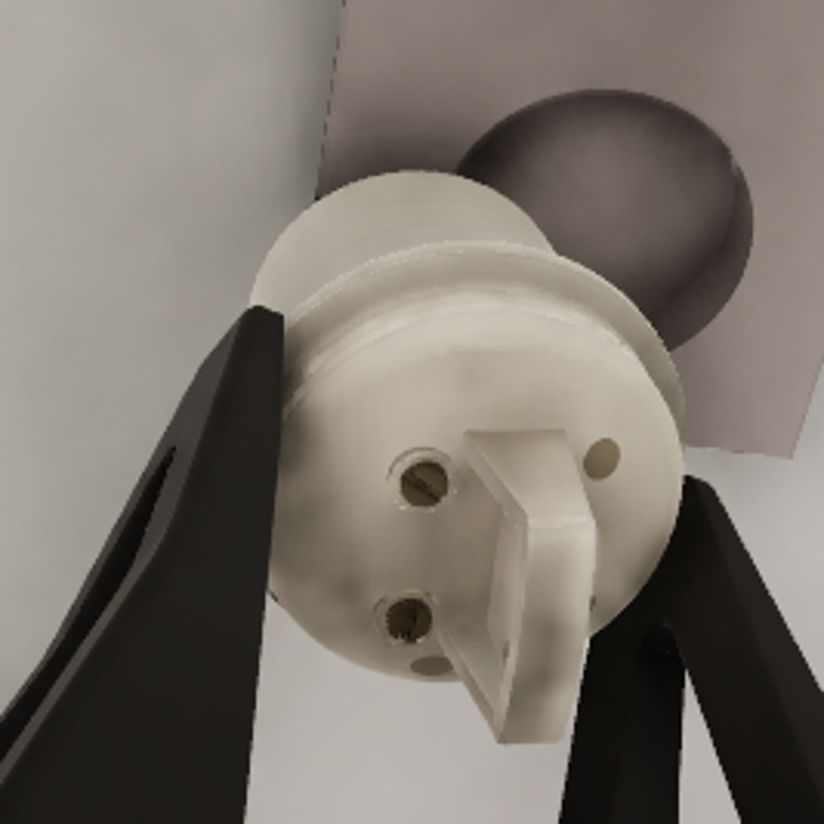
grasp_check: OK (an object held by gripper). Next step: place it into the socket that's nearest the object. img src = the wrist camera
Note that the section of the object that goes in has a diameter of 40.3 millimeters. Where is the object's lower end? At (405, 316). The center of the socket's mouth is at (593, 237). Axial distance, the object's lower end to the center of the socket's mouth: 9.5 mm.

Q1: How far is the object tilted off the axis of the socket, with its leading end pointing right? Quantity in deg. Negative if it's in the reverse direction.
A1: -9.2
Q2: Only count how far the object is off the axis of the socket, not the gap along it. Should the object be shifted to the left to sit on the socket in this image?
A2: No
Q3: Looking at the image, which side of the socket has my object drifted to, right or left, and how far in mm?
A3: Left, 25.2 mm
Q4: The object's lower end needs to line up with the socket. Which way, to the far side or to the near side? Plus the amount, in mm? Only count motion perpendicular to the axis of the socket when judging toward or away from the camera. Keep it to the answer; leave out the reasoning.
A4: Near side, 2.2 mm
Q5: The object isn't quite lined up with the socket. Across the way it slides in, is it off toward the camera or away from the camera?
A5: away
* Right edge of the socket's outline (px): (753, 213)
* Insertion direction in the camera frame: [0.03, -0.37, 0.93]
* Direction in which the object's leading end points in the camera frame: [-0.13, -0.34, 0.93]
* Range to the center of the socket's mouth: 17.9 cm
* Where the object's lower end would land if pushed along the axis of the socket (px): (405, 279)
